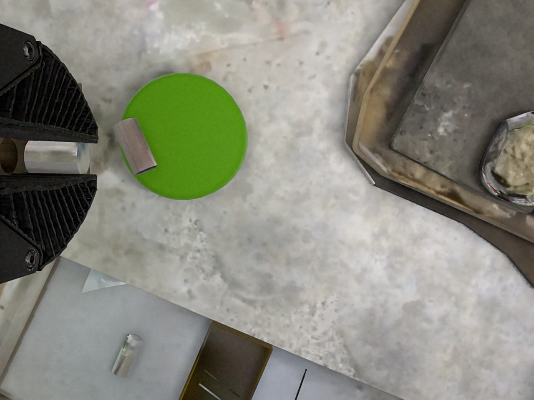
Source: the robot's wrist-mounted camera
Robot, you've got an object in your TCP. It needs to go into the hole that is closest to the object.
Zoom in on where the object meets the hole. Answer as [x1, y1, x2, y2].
[0, 80, 140, 220]
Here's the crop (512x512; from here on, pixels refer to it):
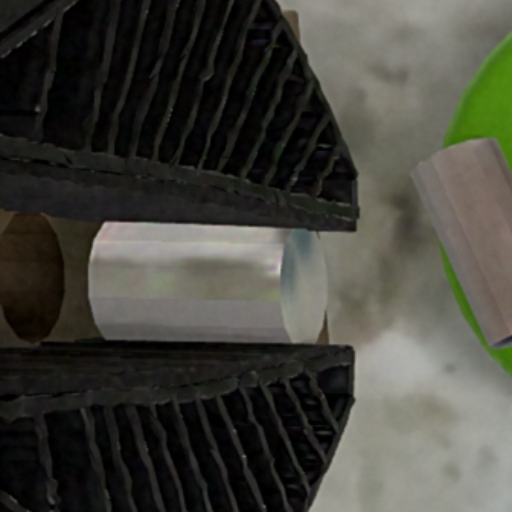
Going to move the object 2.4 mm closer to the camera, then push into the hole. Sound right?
Not yet. That move goes the wrong way. Shift the object 2.4 mm farther from the camera. Then guide it straight in.
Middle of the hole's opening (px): (31, 276)
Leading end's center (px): (115, 282)
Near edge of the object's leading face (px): (83, 281)
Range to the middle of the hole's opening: 21.1 cm
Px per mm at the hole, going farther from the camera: 5.1
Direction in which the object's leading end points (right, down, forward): [-1.00, -0.02, 0.01]
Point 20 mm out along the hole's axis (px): (229, 279)
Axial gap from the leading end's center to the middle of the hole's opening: 9.6 mm
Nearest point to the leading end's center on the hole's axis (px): (126, 277)
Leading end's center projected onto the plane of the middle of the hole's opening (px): (19, 280)
